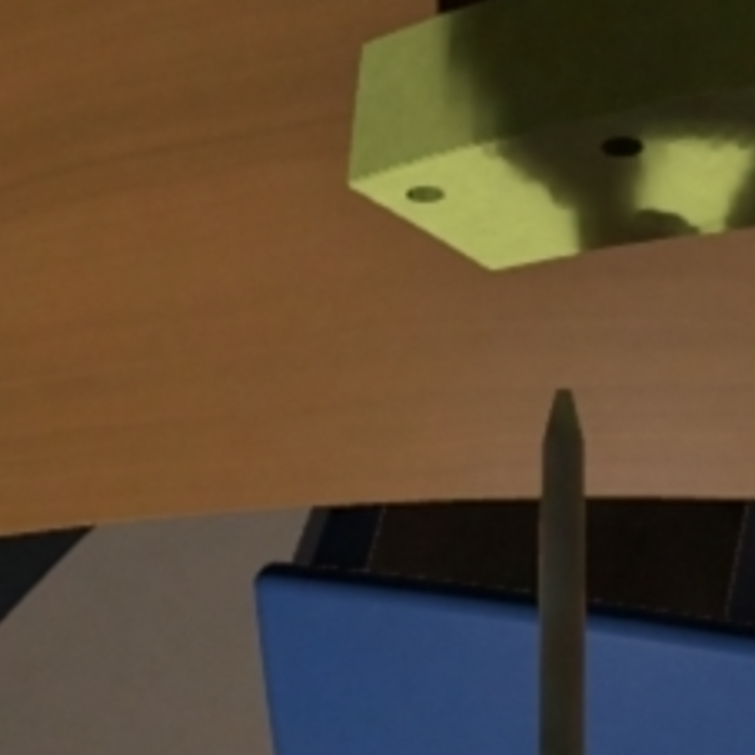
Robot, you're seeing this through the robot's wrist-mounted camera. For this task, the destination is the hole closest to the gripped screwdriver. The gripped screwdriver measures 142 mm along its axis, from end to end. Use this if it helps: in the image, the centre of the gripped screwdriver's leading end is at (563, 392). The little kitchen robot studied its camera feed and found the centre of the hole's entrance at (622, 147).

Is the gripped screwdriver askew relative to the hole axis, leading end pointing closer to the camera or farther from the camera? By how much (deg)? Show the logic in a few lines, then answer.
If it were straight, the gripped screwdriver would be seen about 75° from end-on
It's seen about 61° from end-on
Its back end leans 75 - 61 = 14° closer to the camera, so its leading end points farther from the camera
Answer: 14° farther
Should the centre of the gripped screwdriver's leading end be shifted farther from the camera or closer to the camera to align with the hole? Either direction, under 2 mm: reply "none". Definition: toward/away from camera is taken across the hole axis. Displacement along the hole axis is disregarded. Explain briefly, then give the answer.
Leading end at (563, 392), hole at (622, 147)
Gap along the axis ≈ 33.5 mm
Pushed straight in, it lands at (568, 148)
Its miss has a component of 1.2 px farther from the camera
Scale that way ≈ 3.74 px/mm
Offset = 1.2 / 3.74 = 0.3 mm
Answer: none
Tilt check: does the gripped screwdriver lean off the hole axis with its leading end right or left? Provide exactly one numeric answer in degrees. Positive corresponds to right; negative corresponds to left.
-1
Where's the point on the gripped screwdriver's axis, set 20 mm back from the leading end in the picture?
(562, 549)
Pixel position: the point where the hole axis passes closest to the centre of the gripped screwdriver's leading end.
(620, 391)
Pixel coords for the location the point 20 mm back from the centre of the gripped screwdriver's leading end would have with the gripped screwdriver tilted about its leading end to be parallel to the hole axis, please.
(561, 558)
